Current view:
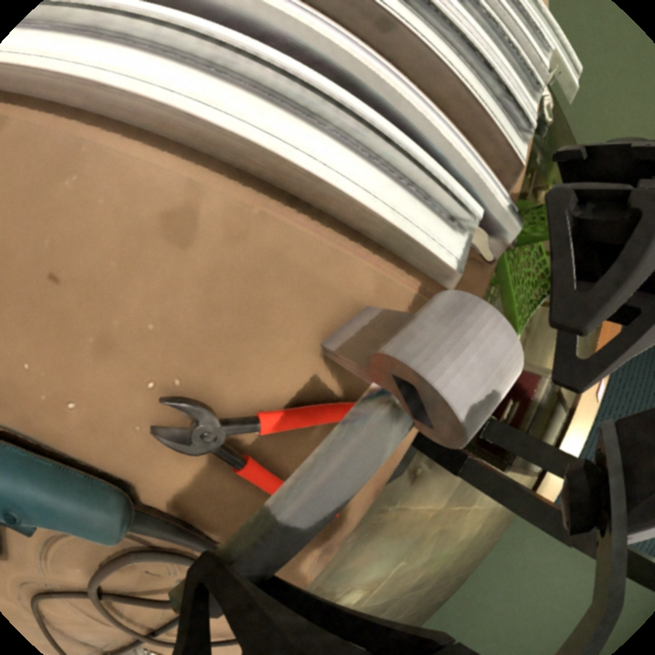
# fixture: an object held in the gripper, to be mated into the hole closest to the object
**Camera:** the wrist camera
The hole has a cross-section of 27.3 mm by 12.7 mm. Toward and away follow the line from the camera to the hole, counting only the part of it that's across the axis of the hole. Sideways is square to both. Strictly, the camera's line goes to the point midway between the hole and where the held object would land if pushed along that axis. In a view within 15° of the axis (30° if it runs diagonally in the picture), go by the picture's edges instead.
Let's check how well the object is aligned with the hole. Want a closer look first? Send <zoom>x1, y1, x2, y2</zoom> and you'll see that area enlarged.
<zoom>140, 260, 480, 600</zoom>
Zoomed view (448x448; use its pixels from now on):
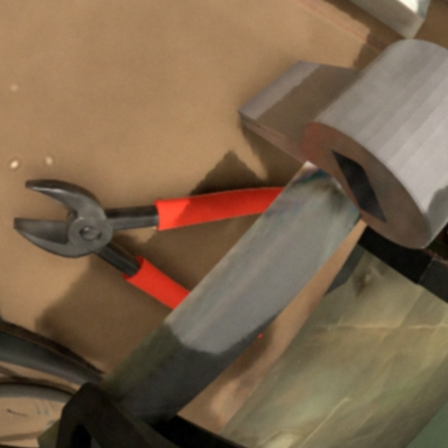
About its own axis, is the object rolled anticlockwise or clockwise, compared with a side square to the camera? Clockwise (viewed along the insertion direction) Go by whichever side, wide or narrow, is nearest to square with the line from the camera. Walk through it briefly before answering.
Across its leading end, its midline runs from (325, 183) to (351, 198)
Square to the camera, that would run from (323, 179) to (352, 202)
So it's rolled about 36° anticlockwise
=> Anticlockwise
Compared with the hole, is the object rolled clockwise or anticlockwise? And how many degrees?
Clockwise, 6°
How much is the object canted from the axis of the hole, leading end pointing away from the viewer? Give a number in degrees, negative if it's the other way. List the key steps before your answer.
If it were straight, the object would be seen about 75° from end-on
It's seen about 80° from end-on
Its back end leans 80 - 75 = 5° away from the viewer, so its leading end points toward the viewer
=> -5
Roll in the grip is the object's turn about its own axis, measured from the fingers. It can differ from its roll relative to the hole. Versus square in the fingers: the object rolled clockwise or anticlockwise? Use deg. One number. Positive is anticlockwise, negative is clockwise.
-9
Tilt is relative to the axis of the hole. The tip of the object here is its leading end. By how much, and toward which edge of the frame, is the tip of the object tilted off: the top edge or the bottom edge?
8° toward the top edge
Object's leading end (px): (338, 191)
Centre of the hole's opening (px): (361, 189)
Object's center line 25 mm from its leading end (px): (278, 262)
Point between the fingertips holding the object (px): (116, 409)
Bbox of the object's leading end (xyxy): [307, 161, 363, 215]
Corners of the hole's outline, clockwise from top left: (330, 148), (362, 164), (388, 226), (360, 208)
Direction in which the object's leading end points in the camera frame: [0.66, -0.72, 0.22]
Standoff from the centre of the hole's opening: 5.7 mm
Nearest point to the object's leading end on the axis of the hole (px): (347, 203)
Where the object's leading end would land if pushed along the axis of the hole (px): (352, 177)
